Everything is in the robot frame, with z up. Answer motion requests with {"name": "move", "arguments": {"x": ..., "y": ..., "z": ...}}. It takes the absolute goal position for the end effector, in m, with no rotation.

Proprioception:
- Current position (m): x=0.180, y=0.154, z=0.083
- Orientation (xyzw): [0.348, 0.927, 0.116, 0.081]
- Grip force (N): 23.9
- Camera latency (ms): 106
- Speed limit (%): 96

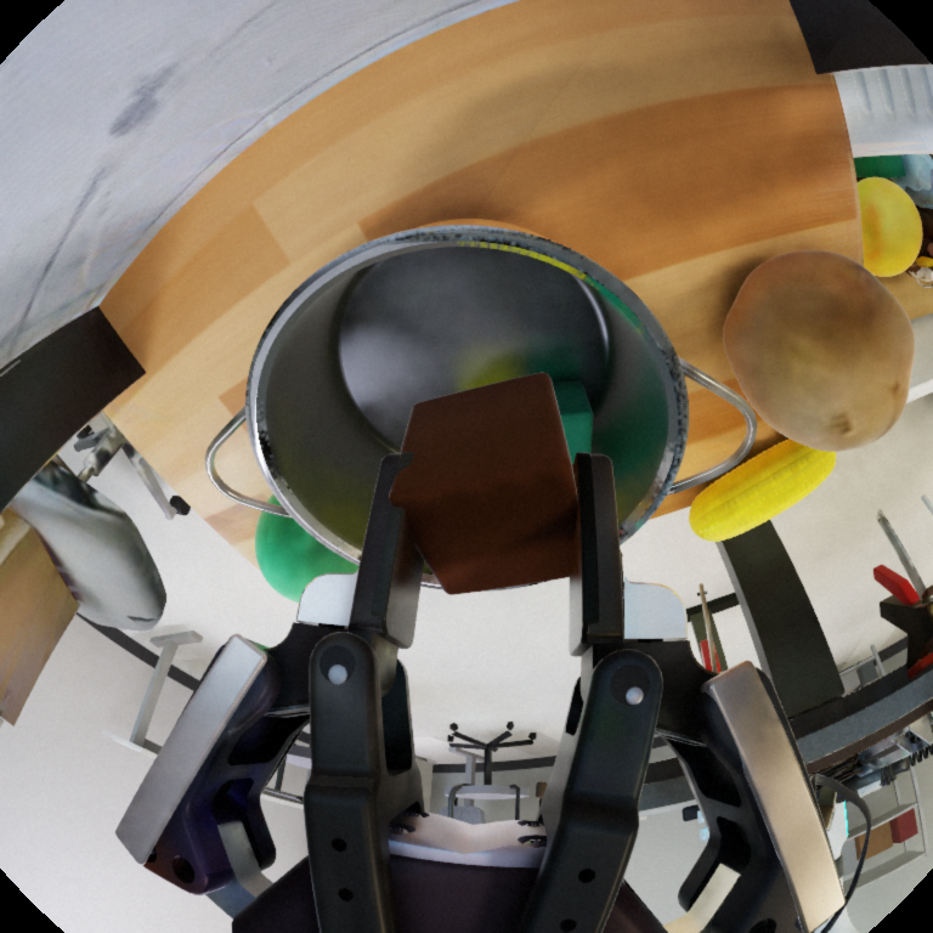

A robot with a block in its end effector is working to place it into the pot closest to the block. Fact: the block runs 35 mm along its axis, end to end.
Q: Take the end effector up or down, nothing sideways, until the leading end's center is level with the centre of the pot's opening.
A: {"name": "move", "arguments": {"x": 0.180, "y": 0.154, "z": 0.082}}
